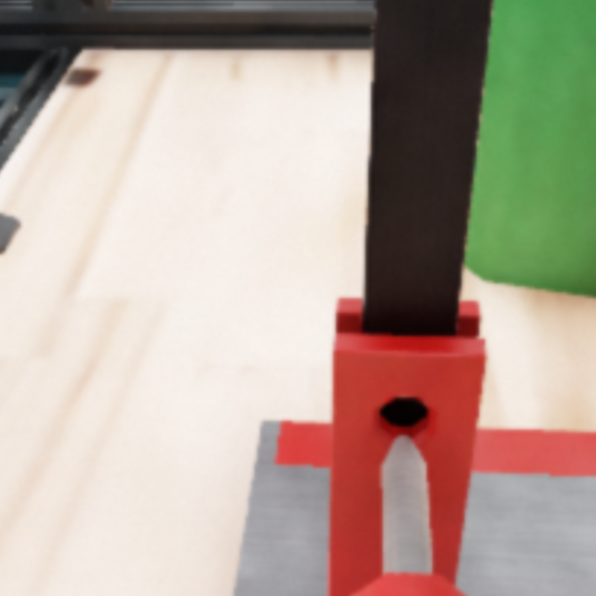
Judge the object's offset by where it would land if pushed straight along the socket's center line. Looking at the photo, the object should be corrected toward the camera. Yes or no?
No
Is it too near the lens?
Yes
